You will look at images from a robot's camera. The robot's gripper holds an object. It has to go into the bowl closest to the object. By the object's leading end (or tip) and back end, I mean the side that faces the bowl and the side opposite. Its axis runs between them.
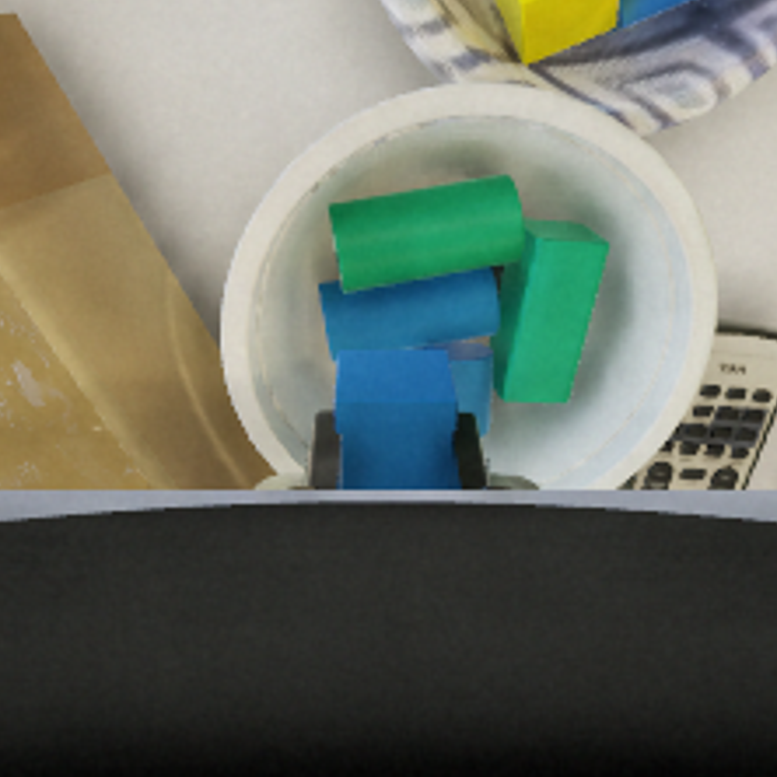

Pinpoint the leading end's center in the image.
(391, 440)
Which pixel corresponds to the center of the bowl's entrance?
(468, 346)
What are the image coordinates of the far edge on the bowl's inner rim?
(497, 519)
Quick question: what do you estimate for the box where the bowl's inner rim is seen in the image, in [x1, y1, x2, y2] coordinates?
[250, 117, 688, 521]
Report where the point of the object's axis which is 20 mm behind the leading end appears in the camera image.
(393, 480)
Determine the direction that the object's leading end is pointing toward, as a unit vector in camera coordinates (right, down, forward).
[-0.02, -0.46, 0.89]
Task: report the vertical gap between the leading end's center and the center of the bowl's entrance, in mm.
26.2 mm
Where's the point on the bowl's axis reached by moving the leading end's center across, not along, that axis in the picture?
(481, 385)
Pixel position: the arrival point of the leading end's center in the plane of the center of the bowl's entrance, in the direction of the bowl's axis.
(387, 397)
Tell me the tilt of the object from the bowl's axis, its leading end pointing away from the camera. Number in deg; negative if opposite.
0
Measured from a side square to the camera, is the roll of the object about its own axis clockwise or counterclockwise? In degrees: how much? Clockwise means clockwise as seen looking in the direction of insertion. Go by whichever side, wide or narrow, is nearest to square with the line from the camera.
clockwise, 3°
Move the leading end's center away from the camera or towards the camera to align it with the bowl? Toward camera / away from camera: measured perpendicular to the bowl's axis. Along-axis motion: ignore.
towards
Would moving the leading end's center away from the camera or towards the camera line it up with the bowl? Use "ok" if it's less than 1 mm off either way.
towards
